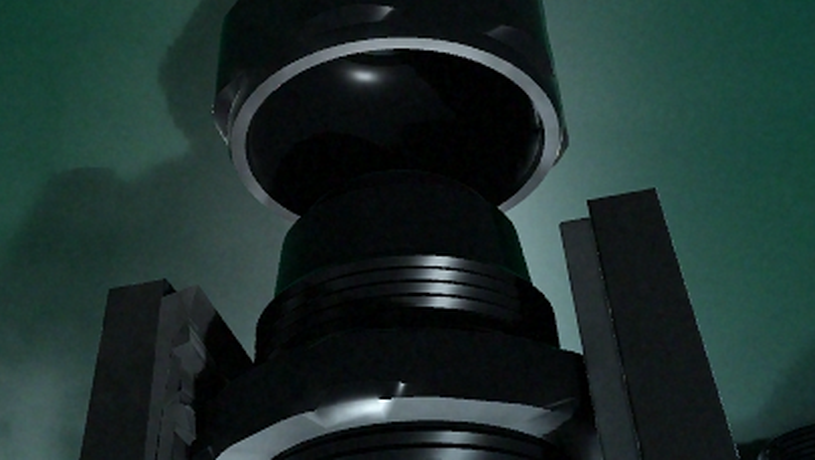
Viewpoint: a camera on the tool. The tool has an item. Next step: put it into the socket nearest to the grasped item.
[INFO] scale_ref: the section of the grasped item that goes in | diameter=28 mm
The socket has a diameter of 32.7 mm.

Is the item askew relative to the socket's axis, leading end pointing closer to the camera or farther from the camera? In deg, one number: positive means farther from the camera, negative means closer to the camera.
0

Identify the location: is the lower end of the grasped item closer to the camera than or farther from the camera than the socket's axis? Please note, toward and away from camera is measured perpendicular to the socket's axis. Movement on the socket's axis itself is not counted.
Farther

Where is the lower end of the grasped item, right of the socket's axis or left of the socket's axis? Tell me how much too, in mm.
0.0 mm
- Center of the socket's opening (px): (394, 151)
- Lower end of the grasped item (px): (397, 220)
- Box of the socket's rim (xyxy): [248, 51, 539, 232]
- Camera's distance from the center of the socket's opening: 12.0 cm
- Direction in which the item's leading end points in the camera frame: [-0.01, -0.75, 0.66]
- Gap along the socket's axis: 3.7 mm
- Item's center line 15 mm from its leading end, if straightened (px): (403, 335)
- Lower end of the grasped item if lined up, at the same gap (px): (395, 177)
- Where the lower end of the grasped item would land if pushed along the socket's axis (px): (396, 195)
